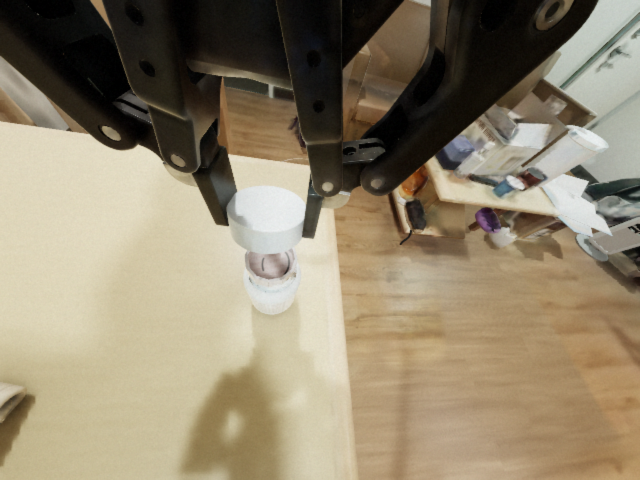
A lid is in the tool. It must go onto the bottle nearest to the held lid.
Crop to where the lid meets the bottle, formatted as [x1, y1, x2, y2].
[190, 180, 350, 340]
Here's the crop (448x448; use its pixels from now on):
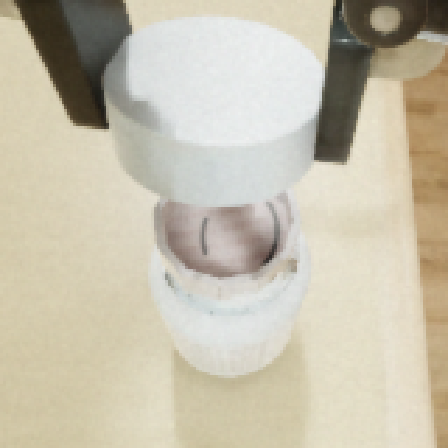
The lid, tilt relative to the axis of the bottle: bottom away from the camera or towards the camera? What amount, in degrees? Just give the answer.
Towards, 14.7 degrees
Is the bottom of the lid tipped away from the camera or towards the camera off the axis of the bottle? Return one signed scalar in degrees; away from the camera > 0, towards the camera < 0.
-14.7
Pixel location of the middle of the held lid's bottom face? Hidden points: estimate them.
[220, 133]
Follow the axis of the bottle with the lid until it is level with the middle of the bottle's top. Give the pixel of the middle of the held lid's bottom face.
[224, 193]
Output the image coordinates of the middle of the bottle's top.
[228, 216]
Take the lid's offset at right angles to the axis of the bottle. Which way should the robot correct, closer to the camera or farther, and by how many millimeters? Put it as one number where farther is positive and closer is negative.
-6.9 mm
